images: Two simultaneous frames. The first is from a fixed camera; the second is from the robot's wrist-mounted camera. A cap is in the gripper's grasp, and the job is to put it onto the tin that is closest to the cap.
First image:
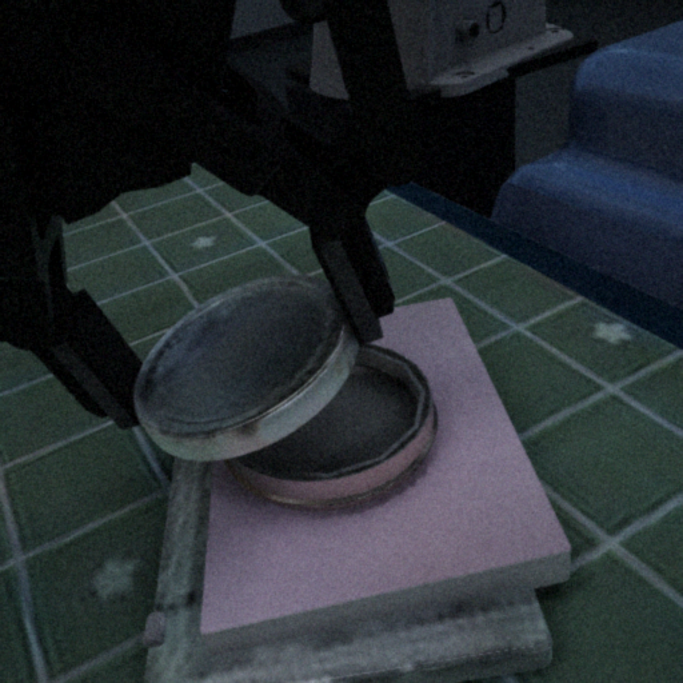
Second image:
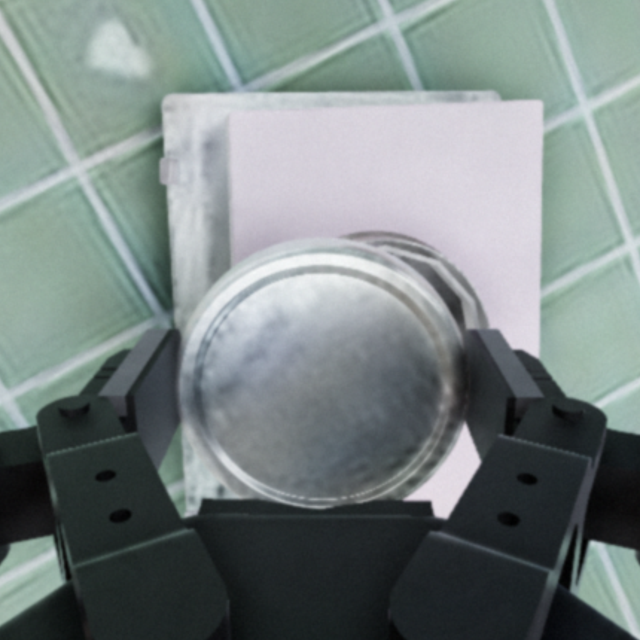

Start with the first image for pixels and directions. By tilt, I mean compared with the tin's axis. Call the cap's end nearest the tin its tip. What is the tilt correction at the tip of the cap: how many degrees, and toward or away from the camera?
2° toward the camera
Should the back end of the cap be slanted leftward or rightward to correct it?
It should be slanted rightward.
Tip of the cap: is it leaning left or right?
Right.
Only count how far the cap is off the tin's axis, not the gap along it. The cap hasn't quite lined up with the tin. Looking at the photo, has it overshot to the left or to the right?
It has overshot to the left.
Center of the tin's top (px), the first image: (324, 403)
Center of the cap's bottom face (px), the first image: (250, 369)
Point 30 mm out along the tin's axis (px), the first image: (309, 319)
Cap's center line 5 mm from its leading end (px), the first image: (243, 357)
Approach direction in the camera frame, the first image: [0.13, 0.81, 0.57]
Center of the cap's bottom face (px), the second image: (322, 376)
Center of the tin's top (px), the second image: (380, 358)
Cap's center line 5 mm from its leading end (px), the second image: (321, 384)
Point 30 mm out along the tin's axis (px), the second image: (421, 397)
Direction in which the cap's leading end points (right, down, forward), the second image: [0.02, -0.23, 0.97]
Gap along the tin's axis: 15.3 mm
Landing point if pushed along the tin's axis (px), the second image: (309, 358)
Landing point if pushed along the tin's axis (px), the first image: (261, 409)
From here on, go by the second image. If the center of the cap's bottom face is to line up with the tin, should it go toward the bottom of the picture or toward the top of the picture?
Down
